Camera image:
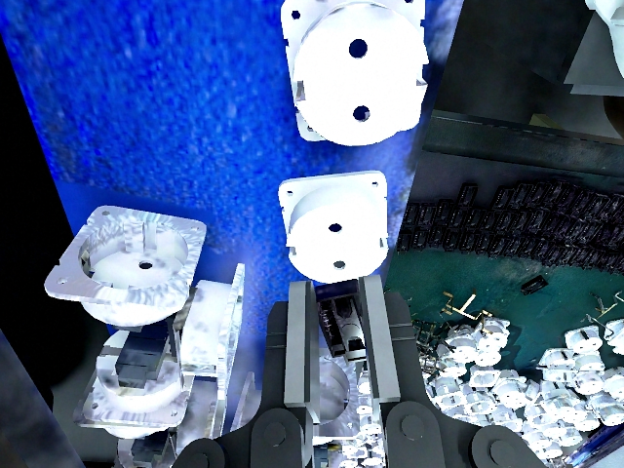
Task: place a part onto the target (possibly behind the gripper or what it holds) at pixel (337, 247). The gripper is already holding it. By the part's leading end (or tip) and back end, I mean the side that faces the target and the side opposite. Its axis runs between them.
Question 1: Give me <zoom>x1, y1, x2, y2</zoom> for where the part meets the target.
<zoom>260, 160, 500, 400</zoom>
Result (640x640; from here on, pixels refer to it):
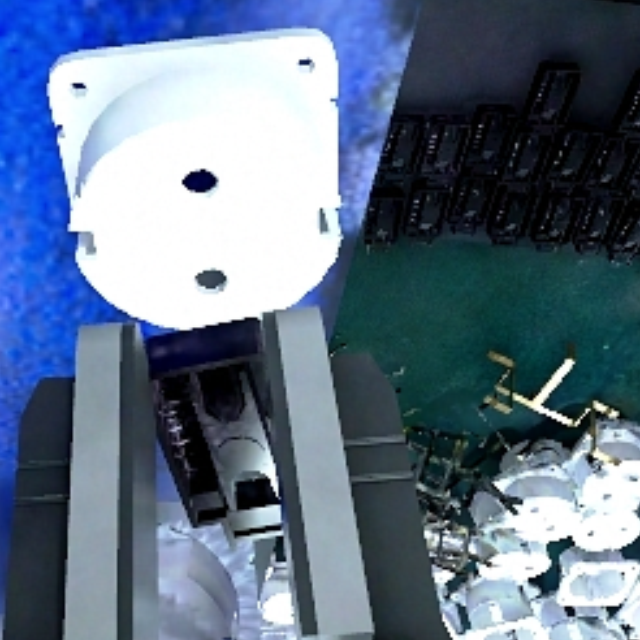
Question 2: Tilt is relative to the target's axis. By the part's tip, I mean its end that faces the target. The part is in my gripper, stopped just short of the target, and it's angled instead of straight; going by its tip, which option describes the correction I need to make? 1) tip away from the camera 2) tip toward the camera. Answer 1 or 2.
2
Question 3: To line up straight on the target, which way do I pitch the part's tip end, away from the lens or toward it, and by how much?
Toward the lens, 5°
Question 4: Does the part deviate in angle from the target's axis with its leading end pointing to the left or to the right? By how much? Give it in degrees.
Right, 1°
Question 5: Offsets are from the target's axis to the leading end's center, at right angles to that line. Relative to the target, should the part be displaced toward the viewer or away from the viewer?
Toward the viewer
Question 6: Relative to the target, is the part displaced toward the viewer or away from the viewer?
Away from the viewer
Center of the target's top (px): (205, 235)
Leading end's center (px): (230, 417)
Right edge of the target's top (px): (344, 224)
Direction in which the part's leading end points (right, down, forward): [0.04, -0.54, 0.84]
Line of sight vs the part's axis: 44°
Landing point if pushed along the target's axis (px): (219, 290)
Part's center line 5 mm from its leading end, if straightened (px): (233, 446)
